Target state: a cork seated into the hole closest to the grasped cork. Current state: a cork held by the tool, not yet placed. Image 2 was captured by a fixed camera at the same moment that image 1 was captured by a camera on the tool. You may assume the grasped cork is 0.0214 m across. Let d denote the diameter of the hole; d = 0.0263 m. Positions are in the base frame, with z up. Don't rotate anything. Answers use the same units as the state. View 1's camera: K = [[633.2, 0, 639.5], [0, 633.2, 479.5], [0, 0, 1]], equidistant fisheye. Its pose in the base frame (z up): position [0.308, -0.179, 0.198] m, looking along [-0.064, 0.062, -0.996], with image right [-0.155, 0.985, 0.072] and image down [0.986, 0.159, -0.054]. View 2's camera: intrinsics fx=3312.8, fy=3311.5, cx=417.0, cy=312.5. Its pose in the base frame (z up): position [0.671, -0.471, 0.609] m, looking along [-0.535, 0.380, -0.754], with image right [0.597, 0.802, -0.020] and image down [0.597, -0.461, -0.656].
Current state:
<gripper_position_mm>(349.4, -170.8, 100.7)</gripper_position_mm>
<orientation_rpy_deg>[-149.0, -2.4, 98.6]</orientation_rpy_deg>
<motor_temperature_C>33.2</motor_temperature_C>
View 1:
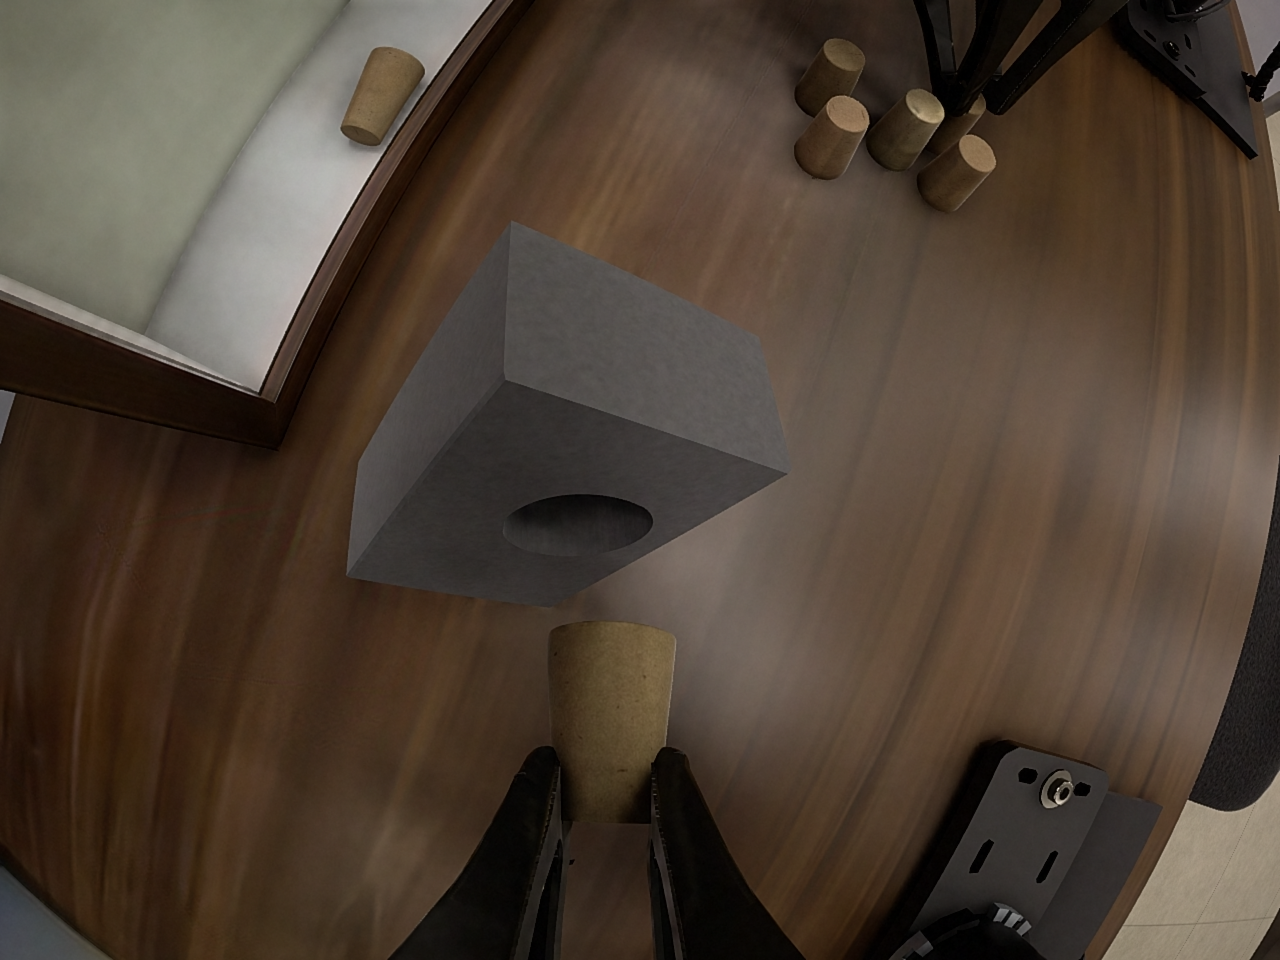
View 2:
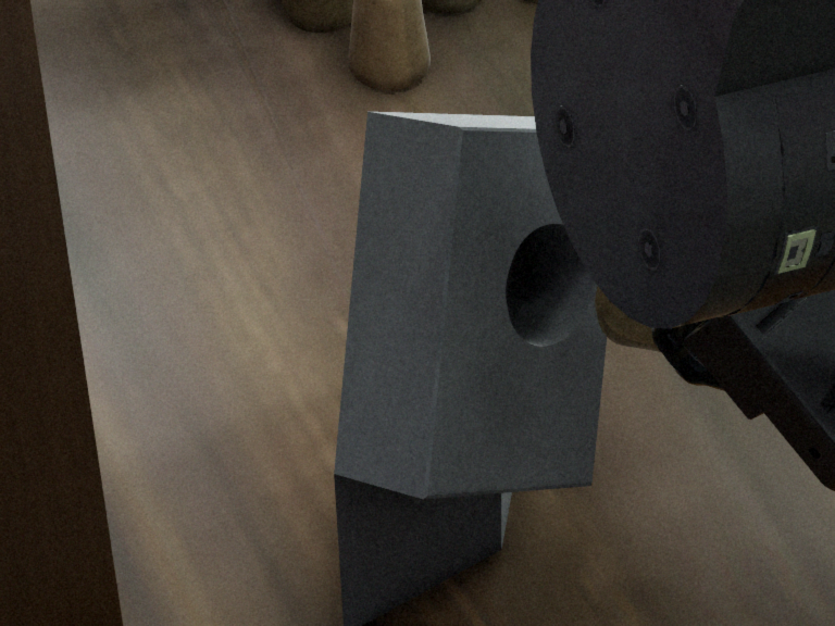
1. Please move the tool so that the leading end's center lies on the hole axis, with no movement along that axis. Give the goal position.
(349.5, -175.3, 102.7)

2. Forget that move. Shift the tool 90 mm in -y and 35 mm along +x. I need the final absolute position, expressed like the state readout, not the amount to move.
(384.4, -260.8, 100.7)
